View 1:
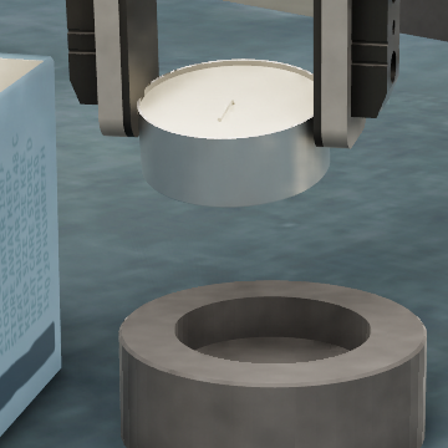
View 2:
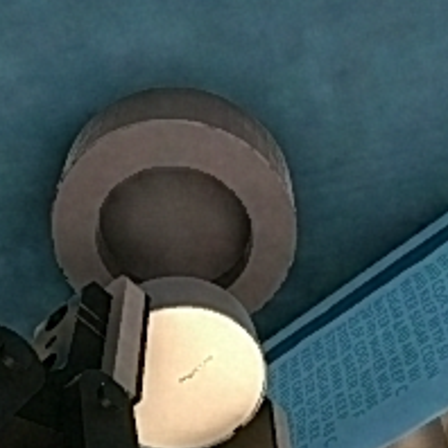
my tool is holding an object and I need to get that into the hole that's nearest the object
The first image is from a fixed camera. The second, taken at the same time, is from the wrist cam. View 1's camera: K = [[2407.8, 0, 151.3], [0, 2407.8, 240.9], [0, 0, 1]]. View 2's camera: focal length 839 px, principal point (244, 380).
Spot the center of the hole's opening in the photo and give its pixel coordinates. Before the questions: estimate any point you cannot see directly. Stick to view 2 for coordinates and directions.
(174, 239)
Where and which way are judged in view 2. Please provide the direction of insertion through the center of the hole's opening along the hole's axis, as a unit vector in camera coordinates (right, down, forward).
[-0.02, -0.62, 0.78]
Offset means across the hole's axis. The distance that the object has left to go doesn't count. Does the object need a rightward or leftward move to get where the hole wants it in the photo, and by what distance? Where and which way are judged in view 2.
Leftward, 2.3 mm
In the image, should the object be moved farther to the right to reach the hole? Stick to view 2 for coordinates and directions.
No
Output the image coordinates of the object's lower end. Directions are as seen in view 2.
(174, 350)
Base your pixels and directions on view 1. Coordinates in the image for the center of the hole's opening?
(272, 328)
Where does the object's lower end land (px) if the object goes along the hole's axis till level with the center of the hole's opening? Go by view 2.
(180, 278)
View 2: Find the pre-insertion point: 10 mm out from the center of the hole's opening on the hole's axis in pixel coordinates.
(172, 259)
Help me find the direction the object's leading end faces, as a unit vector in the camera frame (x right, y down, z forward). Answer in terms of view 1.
[0.06, 0.88, 0.46]
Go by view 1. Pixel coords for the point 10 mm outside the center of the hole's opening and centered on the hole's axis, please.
(272, 281)
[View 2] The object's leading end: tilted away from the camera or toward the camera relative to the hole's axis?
away
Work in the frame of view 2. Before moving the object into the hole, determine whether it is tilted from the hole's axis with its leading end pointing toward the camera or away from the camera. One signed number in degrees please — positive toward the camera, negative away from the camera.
-8
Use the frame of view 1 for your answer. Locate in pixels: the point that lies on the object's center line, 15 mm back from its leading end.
(232, 97)
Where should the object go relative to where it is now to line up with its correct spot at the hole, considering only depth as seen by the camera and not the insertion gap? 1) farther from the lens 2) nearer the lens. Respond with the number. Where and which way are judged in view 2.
2
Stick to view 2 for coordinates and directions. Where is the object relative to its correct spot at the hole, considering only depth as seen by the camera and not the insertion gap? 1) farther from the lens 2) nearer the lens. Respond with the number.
1
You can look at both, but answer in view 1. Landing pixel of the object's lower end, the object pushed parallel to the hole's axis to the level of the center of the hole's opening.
(236, 314)
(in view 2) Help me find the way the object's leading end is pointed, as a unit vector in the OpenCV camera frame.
[-0.16, -0.52, 0.84]
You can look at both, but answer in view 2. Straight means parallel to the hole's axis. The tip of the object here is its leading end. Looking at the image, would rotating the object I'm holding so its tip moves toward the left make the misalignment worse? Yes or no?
Yes
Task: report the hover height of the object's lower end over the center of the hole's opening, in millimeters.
31.7 mm
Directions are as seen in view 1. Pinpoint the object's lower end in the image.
(235, 165)
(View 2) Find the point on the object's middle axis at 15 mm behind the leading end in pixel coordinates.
(180, 384)
